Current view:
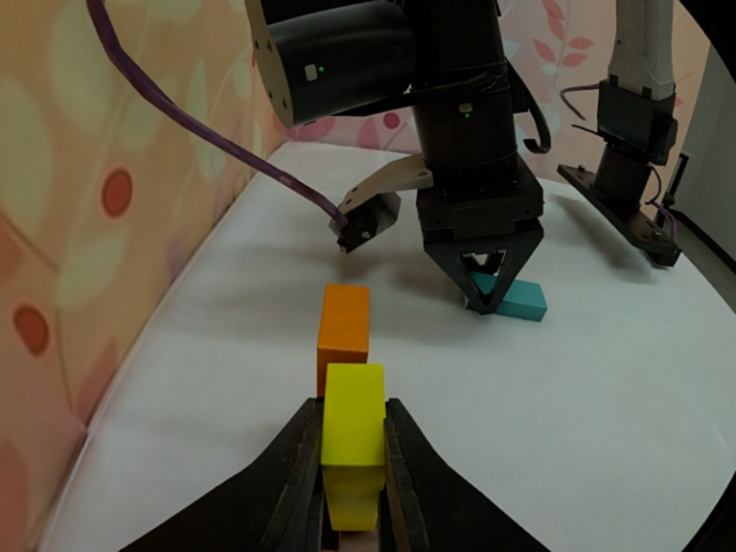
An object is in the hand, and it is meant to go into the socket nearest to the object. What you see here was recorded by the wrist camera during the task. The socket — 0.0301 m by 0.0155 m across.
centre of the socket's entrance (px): [319, 510]
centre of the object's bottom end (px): [353, 494]
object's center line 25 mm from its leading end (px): [353, 467]
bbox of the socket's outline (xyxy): [294, 472, 343, 551]
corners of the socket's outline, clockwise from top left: [302, 472], [343, 476], [339, 551], [294, 546]
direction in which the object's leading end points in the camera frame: [-0.04, 0.81, 0.59]
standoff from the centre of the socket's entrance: 3.2 mm
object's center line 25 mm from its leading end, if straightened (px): [358, 468]
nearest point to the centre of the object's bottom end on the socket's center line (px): [319, 508]
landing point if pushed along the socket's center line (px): [352, 496]
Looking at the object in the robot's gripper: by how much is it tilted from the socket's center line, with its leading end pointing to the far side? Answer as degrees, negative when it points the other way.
-1
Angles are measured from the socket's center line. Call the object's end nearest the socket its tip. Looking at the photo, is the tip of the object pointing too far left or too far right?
It's pointing too far right.
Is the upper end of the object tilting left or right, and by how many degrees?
Left, 4 degrees
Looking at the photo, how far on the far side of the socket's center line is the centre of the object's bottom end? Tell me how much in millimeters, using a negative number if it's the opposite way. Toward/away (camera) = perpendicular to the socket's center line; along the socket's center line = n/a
7.1
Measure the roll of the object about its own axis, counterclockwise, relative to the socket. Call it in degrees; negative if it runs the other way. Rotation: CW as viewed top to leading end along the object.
2
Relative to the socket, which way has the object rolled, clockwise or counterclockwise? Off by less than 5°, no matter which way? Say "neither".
neither
